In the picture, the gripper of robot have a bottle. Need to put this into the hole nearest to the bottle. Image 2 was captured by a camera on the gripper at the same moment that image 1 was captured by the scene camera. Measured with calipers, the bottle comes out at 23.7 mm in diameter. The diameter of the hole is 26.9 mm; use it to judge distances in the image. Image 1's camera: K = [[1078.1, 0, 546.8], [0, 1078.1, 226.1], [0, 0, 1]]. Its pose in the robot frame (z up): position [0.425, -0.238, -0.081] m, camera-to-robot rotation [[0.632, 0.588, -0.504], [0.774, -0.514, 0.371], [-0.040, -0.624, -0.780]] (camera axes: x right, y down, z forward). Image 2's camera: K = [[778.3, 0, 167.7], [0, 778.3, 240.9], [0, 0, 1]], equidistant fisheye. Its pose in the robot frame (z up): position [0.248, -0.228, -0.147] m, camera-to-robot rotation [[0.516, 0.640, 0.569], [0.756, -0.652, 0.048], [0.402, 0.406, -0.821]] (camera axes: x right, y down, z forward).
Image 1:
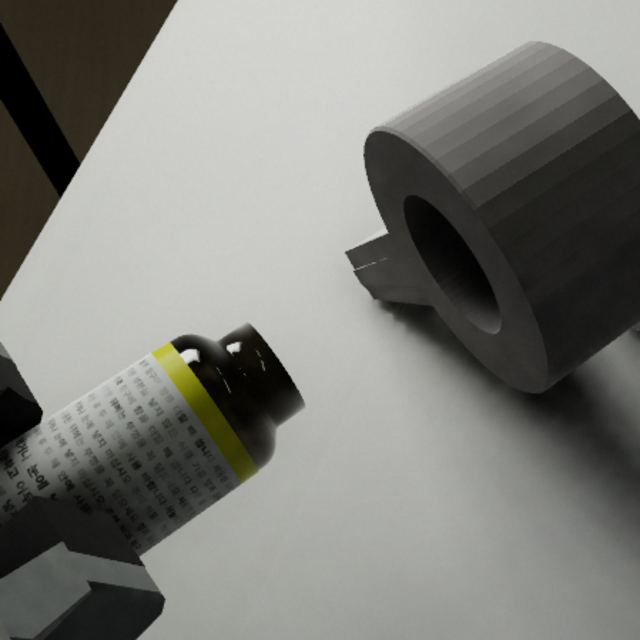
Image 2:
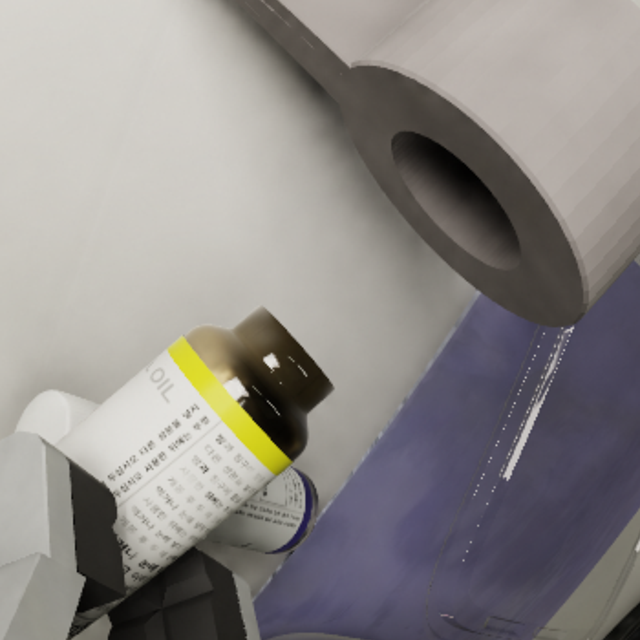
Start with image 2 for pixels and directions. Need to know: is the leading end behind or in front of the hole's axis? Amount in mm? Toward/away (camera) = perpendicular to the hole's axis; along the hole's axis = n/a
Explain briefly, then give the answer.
Image 2: leading end at (297, 347), hole at (454, 202)
Image 1: leading end at (275, 365), hole at (451, 265)
Let g be the gap along the axis, d the offset away from image 2's camera, and s the offset downward in image 2
s ≈ 0.0 mm
In image 2 it looks 29.5 mm out along the axis: 0.94 g + 0.35 d = 29.5
In image 1 it looks -1.9 mm across the axis (down is positive): 0.99 d + 0.16 s = -1.9
Solving: g = 32.1 mm, d = -1.9 mm
So: in front, 1.9 mm

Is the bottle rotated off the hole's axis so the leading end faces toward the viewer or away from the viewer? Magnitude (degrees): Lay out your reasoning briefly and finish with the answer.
If it were straight, the bottle would be seen about 85° from end-on
It's seen about 86° from end-on
Its tail end leans 86 - 85 = 1° away from the viewer, so its leading end points toward the viewer
So: toward, 1 degree
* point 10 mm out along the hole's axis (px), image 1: (401, 297)
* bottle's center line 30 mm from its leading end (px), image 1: (96, 485)
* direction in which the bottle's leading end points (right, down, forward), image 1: [0.76, -0.53, 0.37]
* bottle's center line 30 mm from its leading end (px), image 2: (135, 485)
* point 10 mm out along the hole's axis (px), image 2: (408, 246)
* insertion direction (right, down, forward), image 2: [0.76, -0.65, 0.05]
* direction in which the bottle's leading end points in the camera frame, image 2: [0.76, -0.65, 0.03]
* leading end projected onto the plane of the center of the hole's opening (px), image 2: (457, 199)
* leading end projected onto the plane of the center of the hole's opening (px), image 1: (445, 255)
